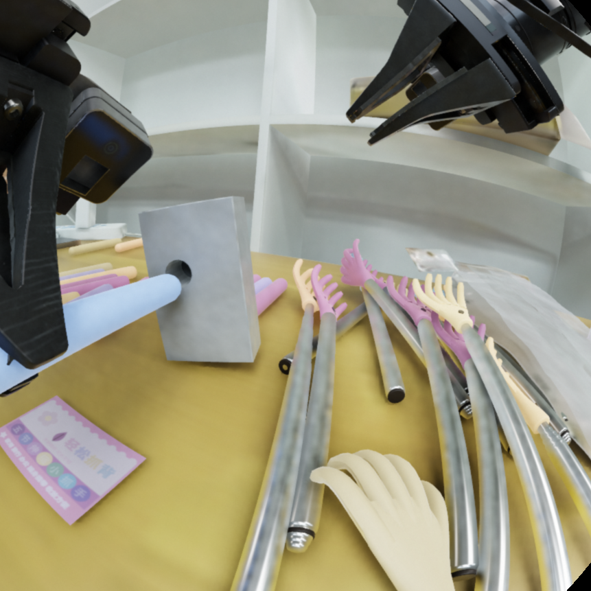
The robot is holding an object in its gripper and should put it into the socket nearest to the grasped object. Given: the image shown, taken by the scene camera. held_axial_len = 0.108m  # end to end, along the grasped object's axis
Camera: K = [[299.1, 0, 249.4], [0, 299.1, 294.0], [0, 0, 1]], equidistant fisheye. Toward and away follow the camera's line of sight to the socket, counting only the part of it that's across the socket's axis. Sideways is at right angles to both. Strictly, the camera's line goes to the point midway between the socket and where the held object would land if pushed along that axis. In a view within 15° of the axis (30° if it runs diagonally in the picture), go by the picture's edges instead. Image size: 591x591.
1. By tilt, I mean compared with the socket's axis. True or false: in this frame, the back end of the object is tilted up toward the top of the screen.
True
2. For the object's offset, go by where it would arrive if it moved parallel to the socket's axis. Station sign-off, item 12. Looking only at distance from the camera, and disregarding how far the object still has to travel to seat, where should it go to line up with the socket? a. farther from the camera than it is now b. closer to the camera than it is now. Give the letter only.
b
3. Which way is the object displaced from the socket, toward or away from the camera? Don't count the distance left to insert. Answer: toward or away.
away
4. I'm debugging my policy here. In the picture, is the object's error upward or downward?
Downward
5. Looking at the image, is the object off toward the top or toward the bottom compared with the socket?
It's off toward the bottom of the image.
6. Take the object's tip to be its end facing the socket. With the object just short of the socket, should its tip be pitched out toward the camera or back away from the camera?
Out toward the camera
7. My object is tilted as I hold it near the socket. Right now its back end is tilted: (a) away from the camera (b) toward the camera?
b
